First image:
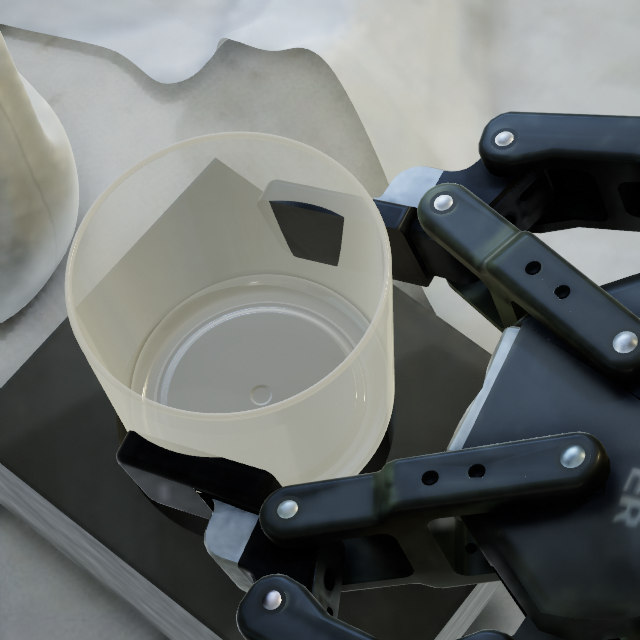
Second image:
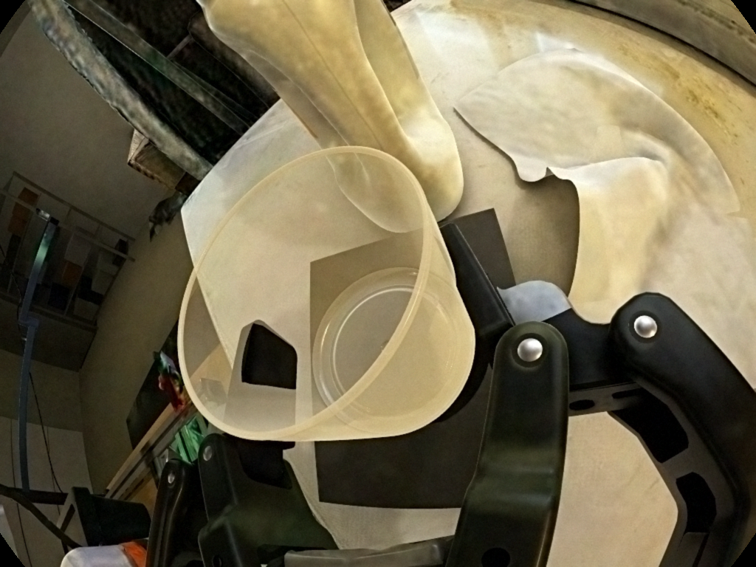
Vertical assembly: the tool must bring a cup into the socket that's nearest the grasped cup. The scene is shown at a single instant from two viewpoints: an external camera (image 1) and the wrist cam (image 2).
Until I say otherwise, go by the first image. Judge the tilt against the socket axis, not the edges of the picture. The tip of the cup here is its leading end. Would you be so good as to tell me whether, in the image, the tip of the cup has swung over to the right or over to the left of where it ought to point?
It has swung 5° over to the right.
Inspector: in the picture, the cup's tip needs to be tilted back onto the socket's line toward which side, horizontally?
Left
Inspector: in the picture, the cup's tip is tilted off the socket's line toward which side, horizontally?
Right
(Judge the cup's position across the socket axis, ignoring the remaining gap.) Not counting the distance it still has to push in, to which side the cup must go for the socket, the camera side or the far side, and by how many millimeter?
To the far side, 2.9 mm.
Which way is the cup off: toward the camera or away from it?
Toward the camera, 2.9 mm.
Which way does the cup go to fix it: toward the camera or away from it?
Away from the camera, 2.9 mm.
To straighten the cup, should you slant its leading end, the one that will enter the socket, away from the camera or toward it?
away
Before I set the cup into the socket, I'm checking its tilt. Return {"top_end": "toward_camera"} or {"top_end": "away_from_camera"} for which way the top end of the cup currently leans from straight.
{"top_end": "away_from_camera"}
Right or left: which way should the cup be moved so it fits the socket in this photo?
left
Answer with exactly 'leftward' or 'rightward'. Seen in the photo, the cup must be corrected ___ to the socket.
leftward
